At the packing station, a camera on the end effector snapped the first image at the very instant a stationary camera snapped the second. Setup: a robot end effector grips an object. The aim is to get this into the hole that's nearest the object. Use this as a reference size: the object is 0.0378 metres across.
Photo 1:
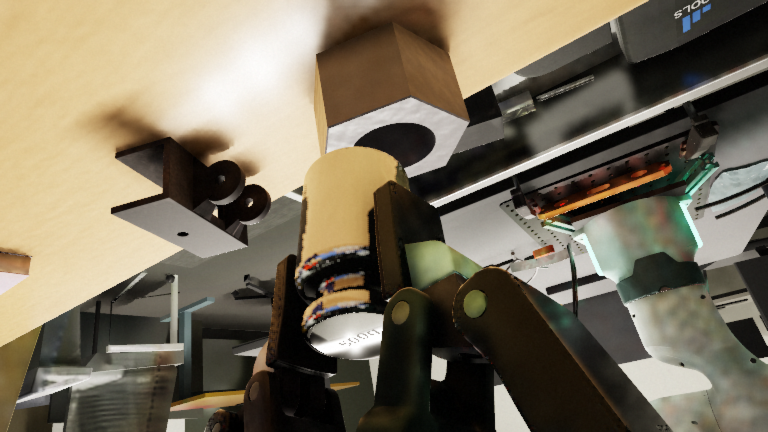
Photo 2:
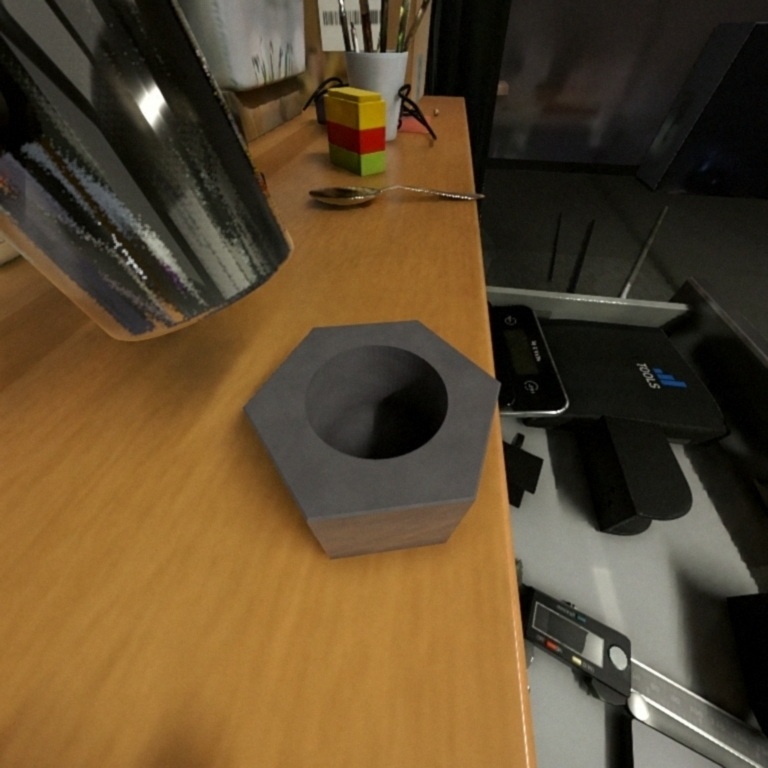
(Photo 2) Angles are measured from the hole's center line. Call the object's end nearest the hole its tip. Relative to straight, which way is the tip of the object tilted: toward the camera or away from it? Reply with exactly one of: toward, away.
toward
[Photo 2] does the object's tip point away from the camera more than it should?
no
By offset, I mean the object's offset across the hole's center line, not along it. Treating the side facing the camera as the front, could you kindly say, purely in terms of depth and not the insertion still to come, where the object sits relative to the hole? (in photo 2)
Behind it
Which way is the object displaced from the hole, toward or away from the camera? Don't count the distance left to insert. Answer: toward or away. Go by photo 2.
away
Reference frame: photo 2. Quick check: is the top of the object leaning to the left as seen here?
Yes.
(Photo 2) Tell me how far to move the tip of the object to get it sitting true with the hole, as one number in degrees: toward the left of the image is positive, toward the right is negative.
14°
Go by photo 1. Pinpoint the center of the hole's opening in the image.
[393, 149]
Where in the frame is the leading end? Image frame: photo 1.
[356, 185]
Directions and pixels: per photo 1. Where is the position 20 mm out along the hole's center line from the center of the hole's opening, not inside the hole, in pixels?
[402, 188]
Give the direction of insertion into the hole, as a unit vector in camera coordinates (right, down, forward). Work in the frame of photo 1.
[-0.18, -0.90, 0.41]
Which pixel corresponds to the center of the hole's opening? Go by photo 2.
[376, 393]
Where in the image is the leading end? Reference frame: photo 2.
[210, 285]
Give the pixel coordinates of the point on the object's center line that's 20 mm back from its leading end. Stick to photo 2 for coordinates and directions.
[126, 170]
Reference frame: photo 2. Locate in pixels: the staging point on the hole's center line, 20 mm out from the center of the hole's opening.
[375, 337]
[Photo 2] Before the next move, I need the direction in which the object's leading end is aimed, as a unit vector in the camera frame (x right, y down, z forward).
[0.29, 0.70, 0.65]
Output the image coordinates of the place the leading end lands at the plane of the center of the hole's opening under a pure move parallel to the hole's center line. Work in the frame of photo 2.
[256, 382]
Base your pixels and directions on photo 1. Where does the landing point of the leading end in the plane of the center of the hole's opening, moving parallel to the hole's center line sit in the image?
[344, 118]
